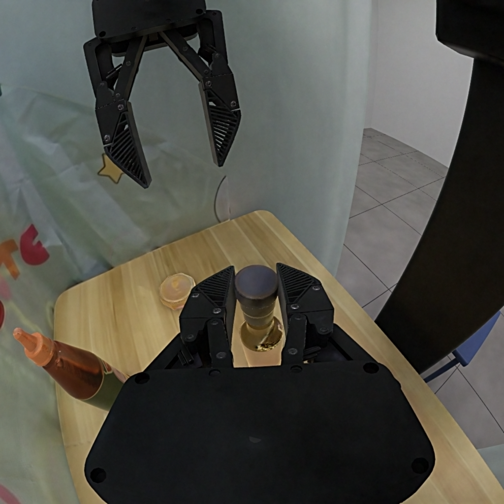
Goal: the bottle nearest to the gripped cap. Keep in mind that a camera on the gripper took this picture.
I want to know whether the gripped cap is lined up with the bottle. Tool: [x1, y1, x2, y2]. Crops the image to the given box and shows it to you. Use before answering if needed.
[200, 250, 300, 350]
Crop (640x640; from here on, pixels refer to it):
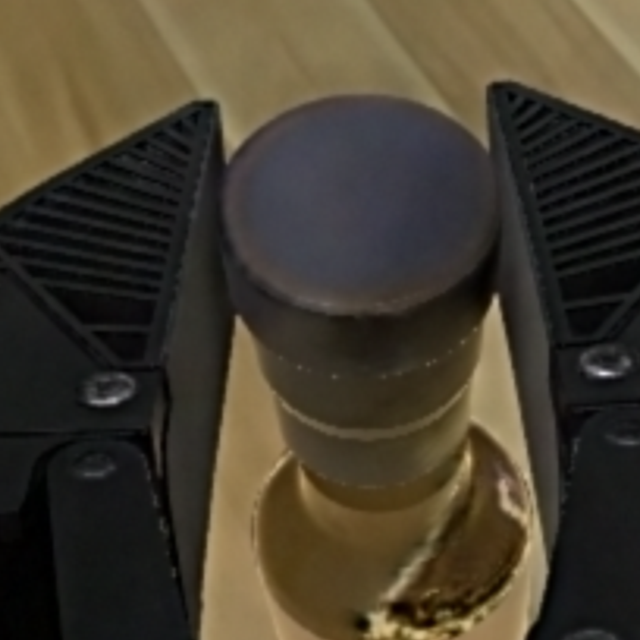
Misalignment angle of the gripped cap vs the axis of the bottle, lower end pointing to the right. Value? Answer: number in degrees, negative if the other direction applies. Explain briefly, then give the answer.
Lower end at x=373, y=403
30 mm back along its center line: x=361, y=273
If it were straight, that would be at x=358, y=279
The difference has a component of 3.8 px to the right
At about 8.33 px/mm, that's 3.8 / 8.33 = 0.5 mm
Its upper end leans asin(0.5 / 30) = 1° that way, so its lower end points to the left
Final answer: -1
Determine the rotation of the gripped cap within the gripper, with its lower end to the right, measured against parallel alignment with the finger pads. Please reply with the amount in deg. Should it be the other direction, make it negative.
+1
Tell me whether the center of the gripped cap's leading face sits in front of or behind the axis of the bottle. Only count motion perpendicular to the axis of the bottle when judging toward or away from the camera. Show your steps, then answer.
Lower end at x=373, y=403, bottle at x=381, y=435
Gap along the axis ≈ 14.5 mm
Pushed straight on, it lands at x=379, y=453
Its miss has a component of 18.1 px toward the viewer
Scale that way ≈ 6.08 px/mm
Offset = 18.1 / 6.08 = 3.0 mm
Final answer: In front
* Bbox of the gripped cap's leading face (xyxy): [275, 323, 472, 489]
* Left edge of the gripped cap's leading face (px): x=275, y=414
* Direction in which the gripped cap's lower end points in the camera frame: [0.07, 0.71, 0.70]
